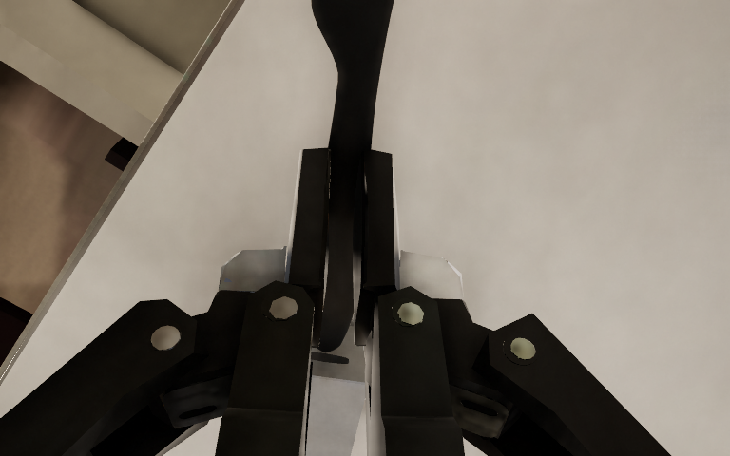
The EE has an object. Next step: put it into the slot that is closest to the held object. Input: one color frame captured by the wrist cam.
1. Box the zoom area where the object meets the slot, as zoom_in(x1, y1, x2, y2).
zoom_in(240, 200, 420, 380)
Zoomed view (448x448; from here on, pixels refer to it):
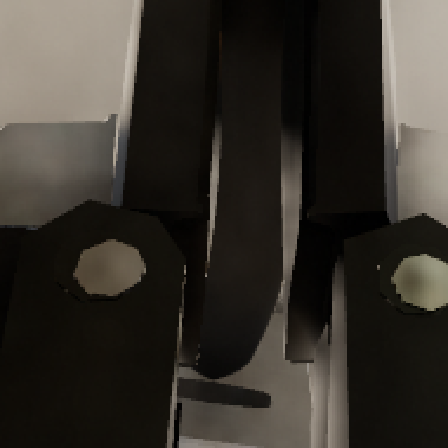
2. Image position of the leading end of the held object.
[214, 370]
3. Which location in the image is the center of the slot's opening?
[210, 391]
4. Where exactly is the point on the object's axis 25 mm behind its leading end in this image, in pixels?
[228, 234]
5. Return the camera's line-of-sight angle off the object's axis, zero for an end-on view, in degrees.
35
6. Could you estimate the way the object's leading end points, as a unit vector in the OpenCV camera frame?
[-0.10, 0.70, 0.70]
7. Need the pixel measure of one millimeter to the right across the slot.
8.6
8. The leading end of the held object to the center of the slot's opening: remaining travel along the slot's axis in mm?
2 mm
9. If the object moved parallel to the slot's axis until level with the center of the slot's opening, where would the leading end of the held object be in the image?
[211, 382]
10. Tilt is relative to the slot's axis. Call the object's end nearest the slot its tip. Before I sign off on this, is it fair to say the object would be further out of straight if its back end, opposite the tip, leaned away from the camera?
No
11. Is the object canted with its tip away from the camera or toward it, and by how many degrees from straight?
Tip away from the camera, 23°
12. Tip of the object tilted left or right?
Right
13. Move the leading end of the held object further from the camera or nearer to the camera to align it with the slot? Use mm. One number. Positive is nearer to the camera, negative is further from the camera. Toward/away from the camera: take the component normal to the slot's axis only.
2
